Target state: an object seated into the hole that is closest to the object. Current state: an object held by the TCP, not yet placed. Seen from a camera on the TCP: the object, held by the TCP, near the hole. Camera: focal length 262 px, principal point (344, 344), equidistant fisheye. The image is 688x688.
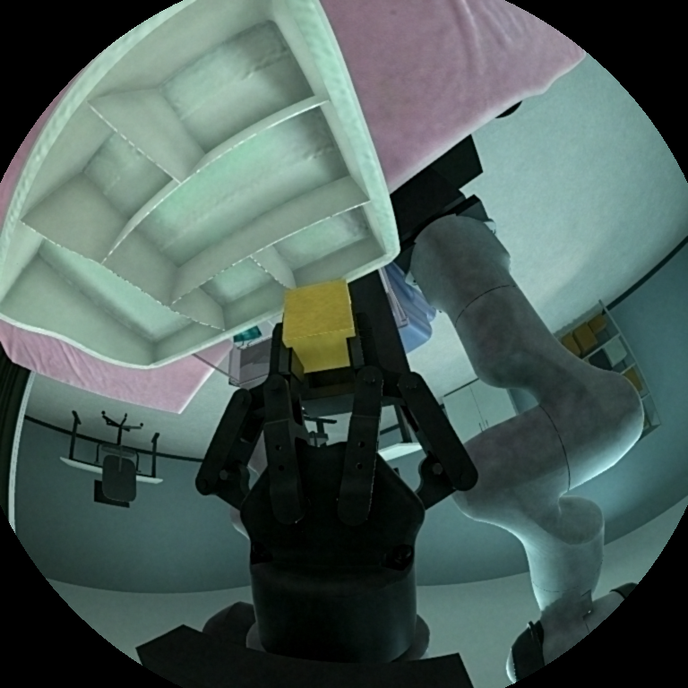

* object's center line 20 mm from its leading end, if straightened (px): (325, 324)
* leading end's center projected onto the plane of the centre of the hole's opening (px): (332, 359)
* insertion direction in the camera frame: [0.07, 0.54, 0.84]

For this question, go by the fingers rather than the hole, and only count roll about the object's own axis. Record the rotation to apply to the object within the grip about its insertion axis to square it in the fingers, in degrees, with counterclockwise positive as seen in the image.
-4°

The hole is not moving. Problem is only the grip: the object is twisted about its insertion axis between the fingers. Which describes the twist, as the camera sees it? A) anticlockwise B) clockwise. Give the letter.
A
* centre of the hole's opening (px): (333, 360)
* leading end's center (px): (329, 344)
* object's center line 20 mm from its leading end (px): (322, 324)

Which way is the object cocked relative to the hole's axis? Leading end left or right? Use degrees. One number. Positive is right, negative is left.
5

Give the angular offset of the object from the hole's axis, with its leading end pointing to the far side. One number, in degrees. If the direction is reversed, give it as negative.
-2

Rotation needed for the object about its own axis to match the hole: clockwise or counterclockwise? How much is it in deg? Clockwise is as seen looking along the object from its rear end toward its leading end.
counterclockwise, 2°

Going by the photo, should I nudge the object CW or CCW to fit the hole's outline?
Nudge it 2° CCW.
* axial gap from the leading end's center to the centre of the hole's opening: 20.0 mm
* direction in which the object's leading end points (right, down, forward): [0.15, 0.54, 0.83]
